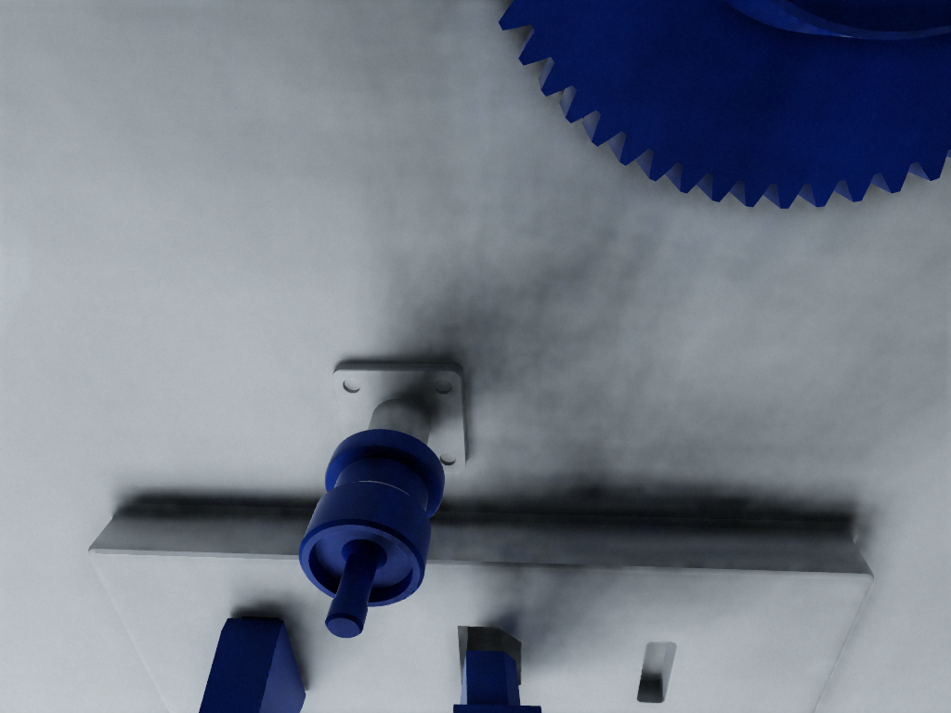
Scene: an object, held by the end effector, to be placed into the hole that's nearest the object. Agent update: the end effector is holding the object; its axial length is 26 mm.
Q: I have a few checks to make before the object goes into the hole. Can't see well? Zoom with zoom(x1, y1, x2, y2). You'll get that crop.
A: zoom(400, 553, 560, 713)
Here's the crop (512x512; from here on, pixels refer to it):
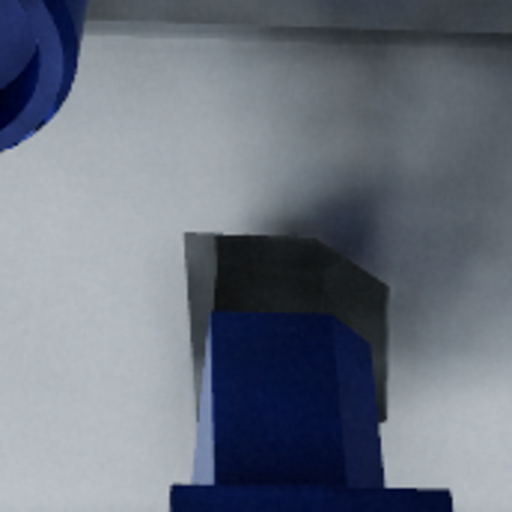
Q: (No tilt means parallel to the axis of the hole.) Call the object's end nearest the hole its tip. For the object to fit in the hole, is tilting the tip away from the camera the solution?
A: No
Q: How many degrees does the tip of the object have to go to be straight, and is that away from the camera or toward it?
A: 5.0°, toward the camera
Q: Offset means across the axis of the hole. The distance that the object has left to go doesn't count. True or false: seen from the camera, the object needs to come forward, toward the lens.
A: True
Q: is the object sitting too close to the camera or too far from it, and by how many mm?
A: too far from the camera, 0.6 mm
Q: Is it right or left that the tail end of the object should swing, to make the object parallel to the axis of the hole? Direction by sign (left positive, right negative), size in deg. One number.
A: 5.7
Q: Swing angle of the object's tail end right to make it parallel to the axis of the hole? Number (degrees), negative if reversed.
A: -5.7
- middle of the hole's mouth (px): (281, 350)
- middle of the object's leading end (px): (277, 426)
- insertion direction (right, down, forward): [0.07, -0.50, 0.86]
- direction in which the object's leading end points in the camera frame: [-0.03, -0.43, 0.90]
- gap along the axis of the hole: 3.7 mm
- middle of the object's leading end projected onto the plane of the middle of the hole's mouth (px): (280, 357)
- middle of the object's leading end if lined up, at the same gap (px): (278, 419)
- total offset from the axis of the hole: 0.6 mm
